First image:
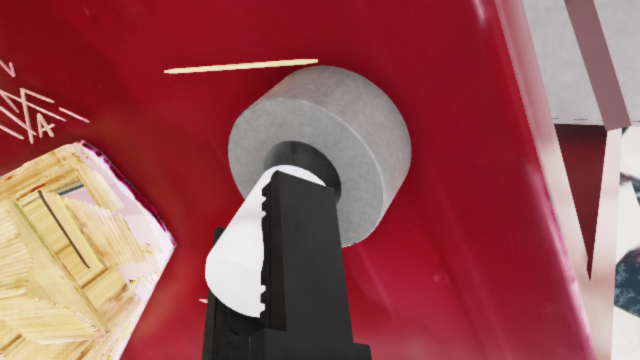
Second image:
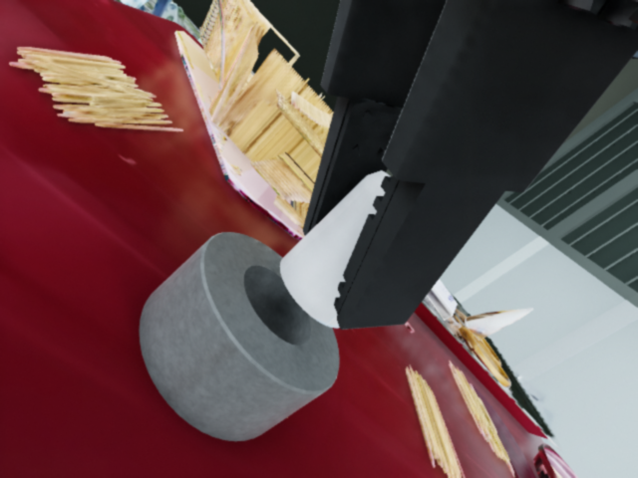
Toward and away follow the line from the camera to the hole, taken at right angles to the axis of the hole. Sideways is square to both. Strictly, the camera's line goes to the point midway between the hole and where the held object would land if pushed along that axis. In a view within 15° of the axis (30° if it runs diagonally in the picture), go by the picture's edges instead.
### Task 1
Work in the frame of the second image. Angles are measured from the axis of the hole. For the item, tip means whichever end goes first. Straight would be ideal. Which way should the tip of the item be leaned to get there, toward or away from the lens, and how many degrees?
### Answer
Toward the lens, 5°
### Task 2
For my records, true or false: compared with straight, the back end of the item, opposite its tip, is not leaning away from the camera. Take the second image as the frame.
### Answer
True
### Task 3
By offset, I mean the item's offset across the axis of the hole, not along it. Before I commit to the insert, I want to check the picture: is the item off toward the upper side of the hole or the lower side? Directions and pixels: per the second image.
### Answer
It's off toward the lower side in the picture.
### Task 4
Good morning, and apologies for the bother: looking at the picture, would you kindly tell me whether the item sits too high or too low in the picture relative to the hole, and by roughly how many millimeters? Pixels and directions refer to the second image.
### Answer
Too low, by 3.0 mm
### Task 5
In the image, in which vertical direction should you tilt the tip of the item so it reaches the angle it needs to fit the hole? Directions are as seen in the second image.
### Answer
Up
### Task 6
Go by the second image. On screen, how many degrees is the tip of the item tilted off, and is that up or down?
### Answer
4°, down
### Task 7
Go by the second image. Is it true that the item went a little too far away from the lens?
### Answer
No
